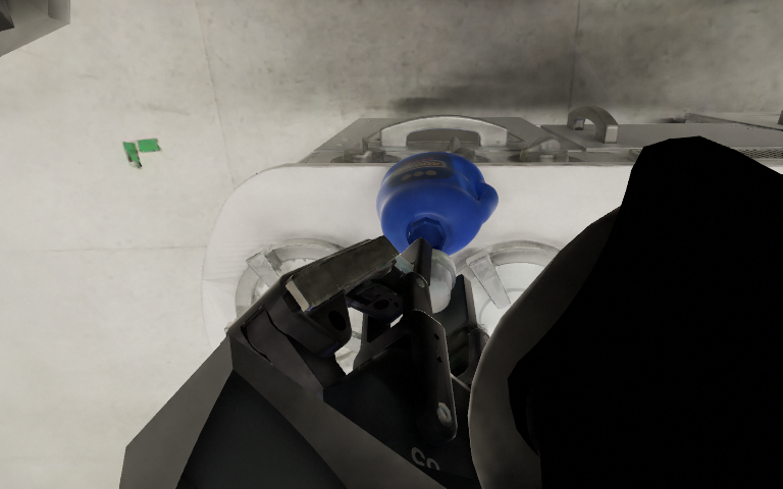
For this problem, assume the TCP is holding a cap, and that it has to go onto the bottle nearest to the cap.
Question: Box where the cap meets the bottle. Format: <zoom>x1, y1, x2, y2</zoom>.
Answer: <zoom>390, 190, 510, 310</zoom>
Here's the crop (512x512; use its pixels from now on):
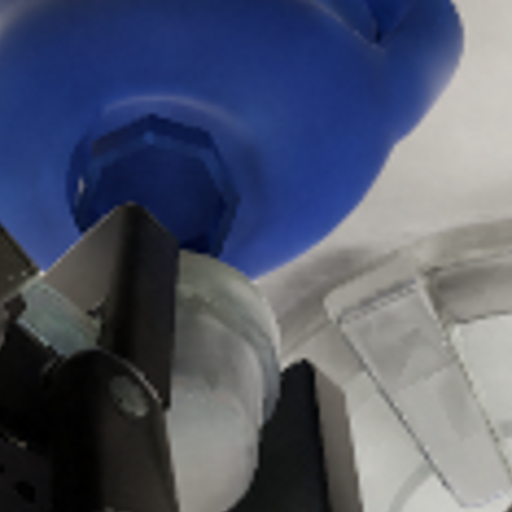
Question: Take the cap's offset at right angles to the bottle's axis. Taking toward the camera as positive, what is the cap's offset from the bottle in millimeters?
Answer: -11.8 mm
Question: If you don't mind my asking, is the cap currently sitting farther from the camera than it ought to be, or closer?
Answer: farther
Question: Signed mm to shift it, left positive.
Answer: 2.0 mm
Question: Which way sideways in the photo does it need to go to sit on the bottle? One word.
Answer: left
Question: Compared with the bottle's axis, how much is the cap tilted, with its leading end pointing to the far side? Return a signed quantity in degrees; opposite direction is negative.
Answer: -7
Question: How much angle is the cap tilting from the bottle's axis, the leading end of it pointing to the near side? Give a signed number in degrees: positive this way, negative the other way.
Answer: 7
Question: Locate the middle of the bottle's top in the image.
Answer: [155, 210]
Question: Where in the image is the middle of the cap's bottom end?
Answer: [172, 338]
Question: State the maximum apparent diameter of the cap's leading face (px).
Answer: 212
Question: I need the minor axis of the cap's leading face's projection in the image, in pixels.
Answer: 177
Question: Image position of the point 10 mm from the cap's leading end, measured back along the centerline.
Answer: [170, 387]
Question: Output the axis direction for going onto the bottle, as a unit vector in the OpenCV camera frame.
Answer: [0.08, -0.38, 0.92]
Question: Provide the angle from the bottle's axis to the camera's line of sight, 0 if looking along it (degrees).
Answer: 22
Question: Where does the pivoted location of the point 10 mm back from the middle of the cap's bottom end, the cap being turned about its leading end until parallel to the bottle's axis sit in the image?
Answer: [172, 377]
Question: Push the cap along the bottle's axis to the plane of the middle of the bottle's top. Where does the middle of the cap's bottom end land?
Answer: [171, 300]
